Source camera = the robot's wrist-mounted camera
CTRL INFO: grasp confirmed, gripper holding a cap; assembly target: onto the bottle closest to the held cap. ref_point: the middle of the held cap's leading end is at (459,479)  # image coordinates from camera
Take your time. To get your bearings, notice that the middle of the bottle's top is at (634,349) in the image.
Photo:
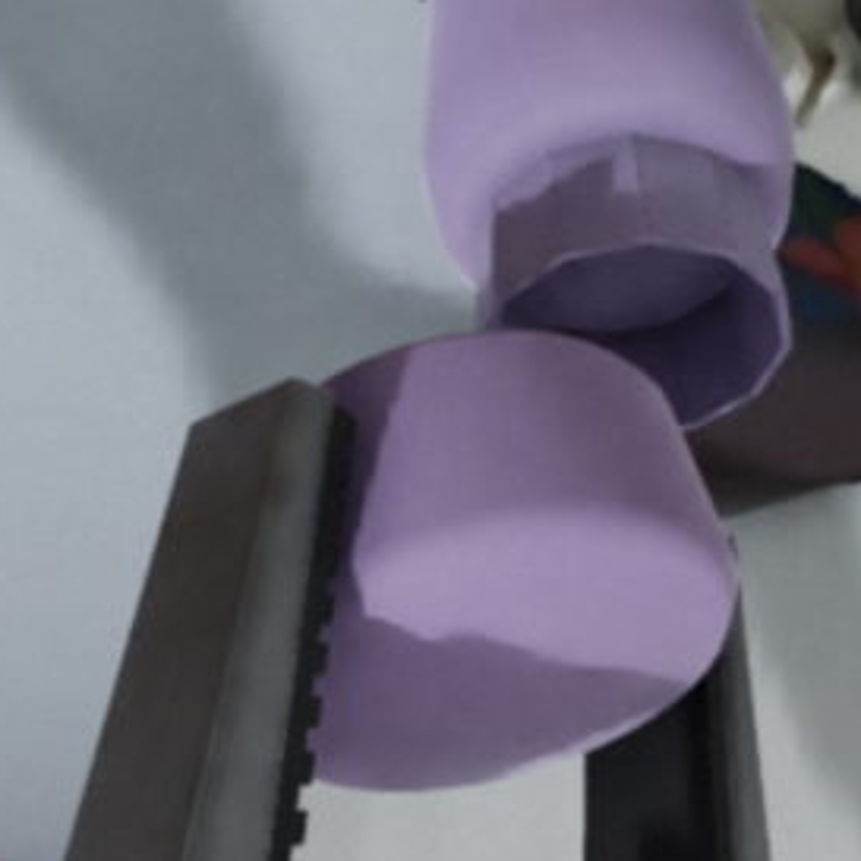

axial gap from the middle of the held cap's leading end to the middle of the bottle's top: 30.6 mm

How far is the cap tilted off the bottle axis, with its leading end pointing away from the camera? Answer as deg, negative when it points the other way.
1.7

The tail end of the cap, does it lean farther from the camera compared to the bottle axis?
no

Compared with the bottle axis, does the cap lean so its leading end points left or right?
left

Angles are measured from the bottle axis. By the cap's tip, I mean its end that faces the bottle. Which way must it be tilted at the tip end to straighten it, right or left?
right
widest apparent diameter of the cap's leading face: 447 px
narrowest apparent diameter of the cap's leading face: 260 px
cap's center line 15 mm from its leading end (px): (483,586)

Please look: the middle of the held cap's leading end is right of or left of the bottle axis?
left

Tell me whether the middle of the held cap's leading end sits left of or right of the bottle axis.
left
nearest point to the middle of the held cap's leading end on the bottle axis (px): (660,525)
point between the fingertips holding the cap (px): (493,459)
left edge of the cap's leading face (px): (238,531)
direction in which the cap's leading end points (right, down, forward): [-0.22, -0.64, 0.73]

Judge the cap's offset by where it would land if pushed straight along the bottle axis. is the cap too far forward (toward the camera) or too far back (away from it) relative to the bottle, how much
too far forward, 14.7 mm

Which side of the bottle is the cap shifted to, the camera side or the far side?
The camera side, 14.7 mm.
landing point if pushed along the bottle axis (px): (461,299)
